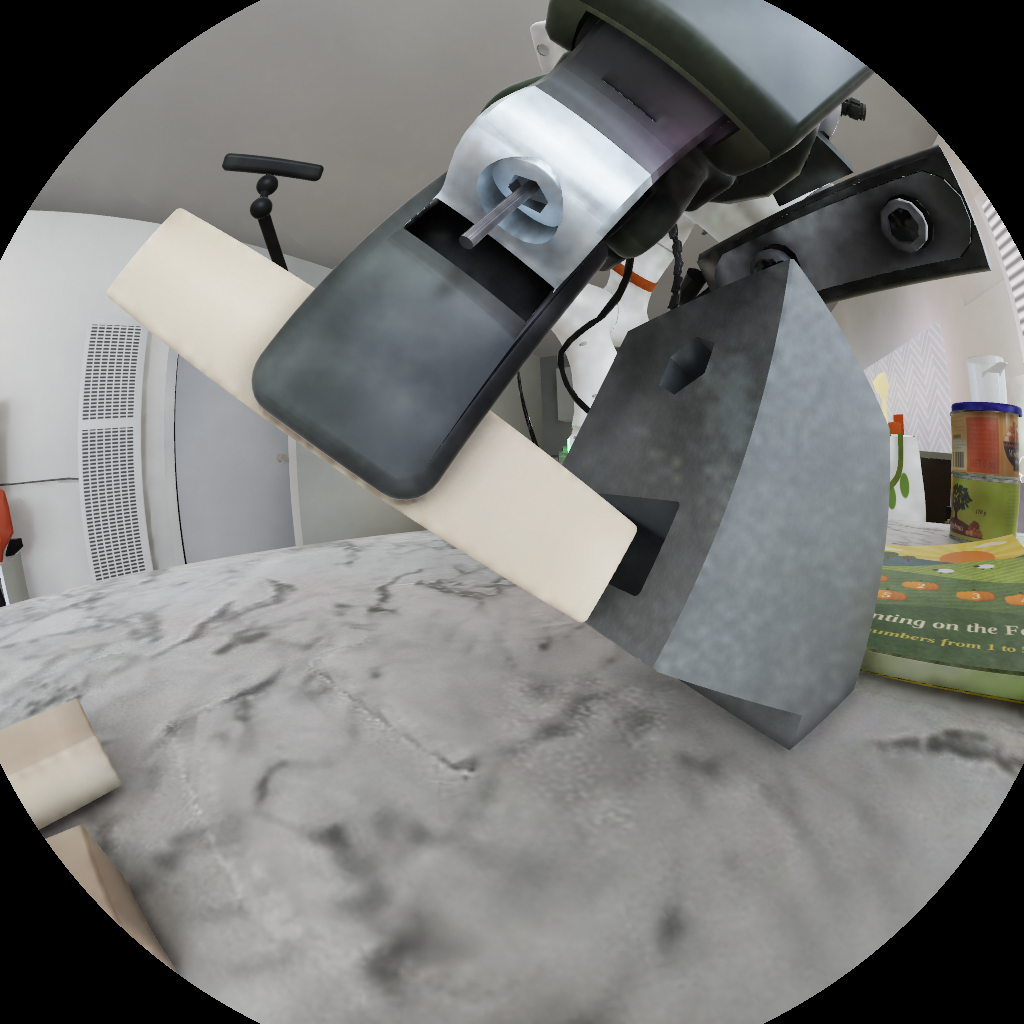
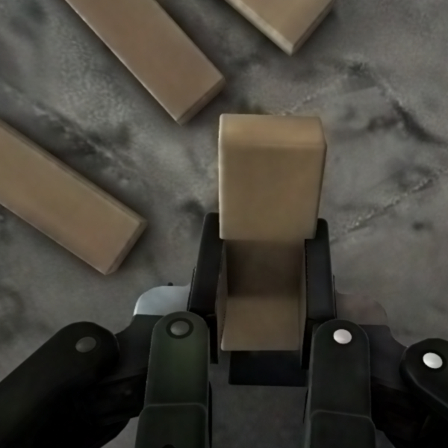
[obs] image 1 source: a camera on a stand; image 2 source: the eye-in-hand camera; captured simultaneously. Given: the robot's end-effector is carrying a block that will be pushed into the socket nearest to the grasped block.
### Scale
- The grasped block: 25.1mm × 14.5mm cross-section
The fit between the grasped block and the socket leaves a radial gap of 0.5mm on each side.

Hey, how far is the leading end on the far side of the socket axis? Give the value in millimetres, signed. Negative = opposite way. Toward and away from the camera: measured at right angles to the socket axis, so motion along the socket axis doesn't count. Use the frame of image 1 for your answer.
-4.2

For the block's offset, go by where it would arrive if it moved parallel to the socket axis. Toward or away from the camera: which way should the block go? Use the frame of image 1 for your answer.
Away from the camera

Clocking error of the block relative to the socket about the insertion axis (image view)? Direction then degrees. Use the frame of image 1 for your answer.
CCW 3 deg

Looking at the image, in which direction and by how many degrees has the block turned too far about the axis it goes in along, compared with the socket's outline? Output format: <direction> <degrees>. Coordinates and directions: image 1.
counterclockwise 3

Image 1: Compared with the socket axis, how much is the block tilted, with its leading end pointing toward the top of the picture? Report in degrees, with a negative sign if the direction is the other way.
-6

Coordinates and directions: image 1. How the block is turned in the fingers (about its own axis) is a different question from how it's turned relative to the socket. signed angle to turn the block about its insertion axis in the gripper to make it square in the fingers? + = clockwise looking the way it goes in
+4°

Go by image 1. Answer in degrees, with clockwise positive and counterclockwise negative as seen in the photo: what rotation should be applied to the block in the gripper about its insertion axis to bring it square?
+4°

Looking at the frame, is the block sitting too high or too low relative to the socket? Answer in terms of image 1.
Too low

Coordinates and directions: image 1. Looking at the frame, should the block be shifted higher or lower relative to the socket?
Higher
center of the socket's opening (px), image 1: (612, 536)
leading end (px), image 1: (568, 560)
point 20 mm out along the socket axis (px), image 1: (516, 479)
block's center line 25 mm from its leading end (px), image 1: (431, 467)
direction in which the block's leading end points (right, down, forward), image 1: [0.78, 0.54, 0.32]
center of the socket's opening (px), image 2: (269, 367)
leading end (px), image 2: (260, 333)
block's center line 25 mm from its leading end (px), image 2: (263, 279)
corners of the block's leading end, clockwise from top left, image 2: (222, 317), (296, 317), (300, 351), (221, 351)
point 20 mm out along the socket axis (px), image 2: (272, 321)
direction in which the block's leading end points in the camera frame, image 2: [-0.06, 0.76, 0.65]
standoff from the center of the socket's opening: 7.6 mm
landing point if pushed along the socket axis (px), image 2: (259, 350)
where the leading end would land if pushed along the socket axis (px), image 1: (604, 579)

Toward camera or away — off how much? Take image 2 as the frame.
7.2 mm away from the camera.

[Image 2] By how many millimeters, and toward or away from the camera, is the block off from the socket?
7.2 mm away from the camera.
